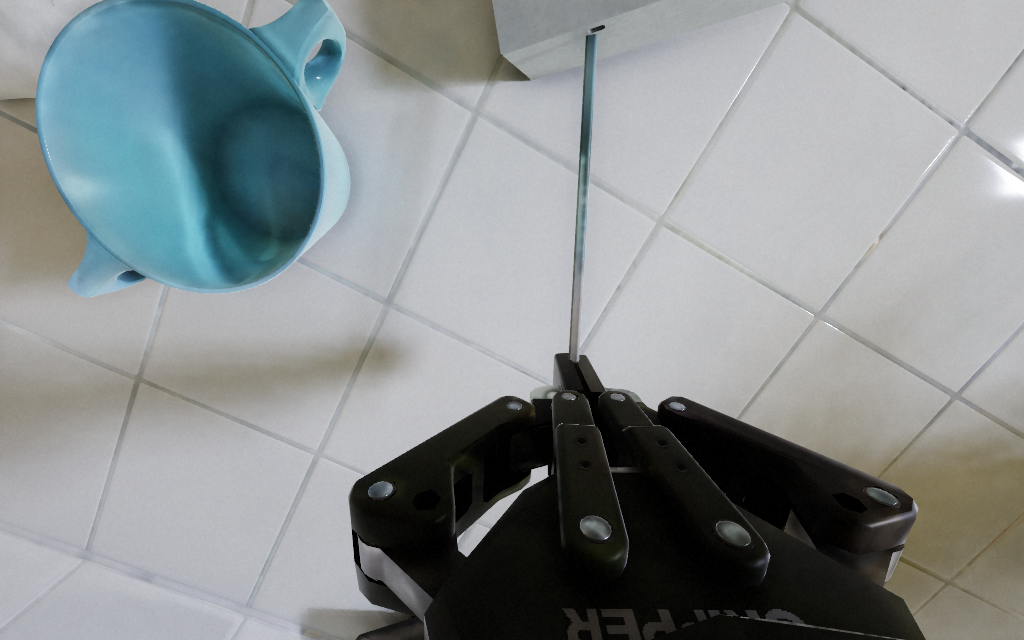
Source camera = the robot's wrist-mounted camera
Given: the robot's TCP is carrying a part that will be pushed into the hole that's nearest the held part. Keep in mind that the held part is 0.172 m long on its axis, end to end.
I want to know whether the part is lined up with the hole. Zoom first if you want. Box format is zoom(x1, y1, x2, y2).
zoom(530, 0, 640, 110)
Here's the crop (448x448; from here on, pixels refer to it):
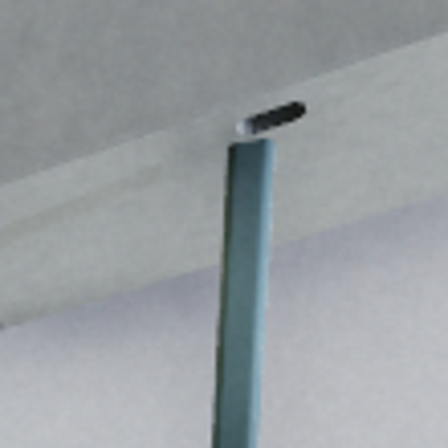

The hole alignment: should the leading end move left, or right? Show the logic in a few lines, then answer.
Leading end at (251, 149), hole at (271, 119)
Gap along the axis ≈ 1.3 mm
Pushed straight in, it lands at (249, 133)
Its miss has a component of 23.3 px left
Scale that way ≈ 11.5 px/mm
Offset = 23.3 / 11.5 = 2.0 mm
Final answer: right

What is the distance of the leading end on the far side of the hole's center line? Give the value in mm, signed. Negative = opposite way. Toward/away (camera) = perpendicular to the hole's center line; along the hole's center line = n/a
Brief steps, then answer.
Leading end at (251, 149), hole at (271, 119)
Gap along the axis ≈ 1.3 mm
Pushed straight in, it lands at (249, 133)
Its miss has a component of 7.2 px to the far side
Scale that way ≈ 4.2 px/mm
Offset = 7.2 / 4.2 = 1.7 mm
Final answer: +1.7

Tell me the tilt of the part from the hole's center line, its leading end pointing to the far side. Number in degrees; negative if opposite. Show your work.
If it were straight, the part would be seen about 72° from end-on
It's seen about 61° from end-on
Its back end leans 72 - 61 = 11° to the near side, so its leading end points to the far side
Final answer: +11

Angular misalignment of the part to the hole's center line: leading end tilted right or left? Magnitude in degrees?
right, 9°

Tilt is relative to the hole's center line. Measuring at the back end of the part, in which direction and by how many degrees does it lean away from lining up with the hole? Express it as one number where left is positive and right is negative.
+9°
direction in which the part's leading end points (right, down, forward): [0.03, -0.99, -0.12]
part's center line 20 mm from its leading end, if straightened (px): (275, 387)
